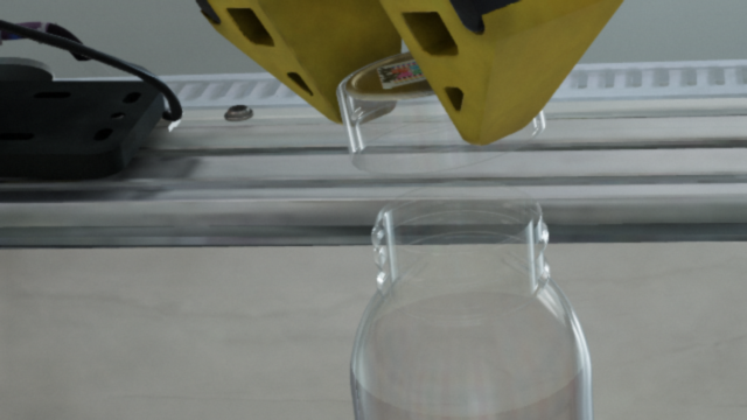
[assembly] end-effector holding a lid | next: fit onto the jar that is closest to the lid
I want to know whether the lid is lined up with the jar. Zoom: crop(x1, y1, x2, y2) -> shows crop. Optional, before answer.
crop(320, 30, 620, 330)
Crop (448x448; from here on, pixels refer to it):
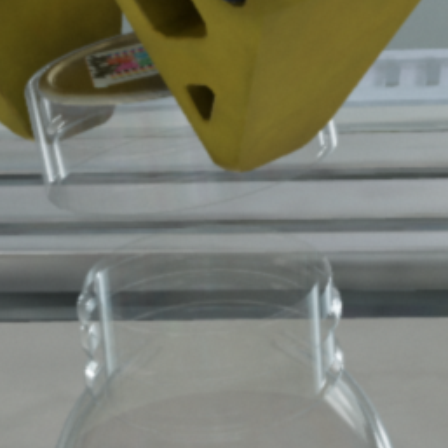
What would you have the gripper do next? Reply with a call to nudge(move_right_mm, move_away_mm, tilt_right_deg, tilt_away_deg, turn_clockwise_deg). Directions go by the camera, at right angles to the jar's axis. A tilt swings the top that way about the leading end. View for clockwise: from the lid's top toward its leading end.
nudge(0.7, -1.9, 7, -7, 0)
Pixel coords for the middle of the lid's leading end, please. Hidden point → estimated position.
x=191, y=164
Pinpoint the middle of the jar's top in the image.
x=206, y=276
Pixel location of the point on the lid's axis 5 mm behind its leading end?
x=184, y=128
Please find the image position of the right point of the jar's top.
x=332, y=266
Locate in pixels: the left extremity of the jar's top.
x=81, y=286
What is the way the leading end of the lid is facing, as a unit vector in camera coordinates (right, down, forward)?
[0.21, 0.93, 0.32]
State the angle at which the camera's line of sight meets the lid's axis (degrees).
73.6°
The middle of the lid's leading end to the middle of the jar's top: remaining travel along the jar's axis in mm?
15.5 mm
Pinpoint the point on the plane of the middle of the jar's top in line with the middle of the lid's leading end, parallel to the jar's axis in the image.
x=200, y=270
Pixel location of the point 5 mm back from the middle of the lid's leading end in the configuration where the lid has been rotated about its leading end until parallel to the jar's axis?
x=188, y=129
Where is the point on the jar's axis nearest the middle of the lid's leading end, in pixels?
x=197, y=169
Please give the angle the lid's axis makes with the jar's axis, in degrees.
9.3°
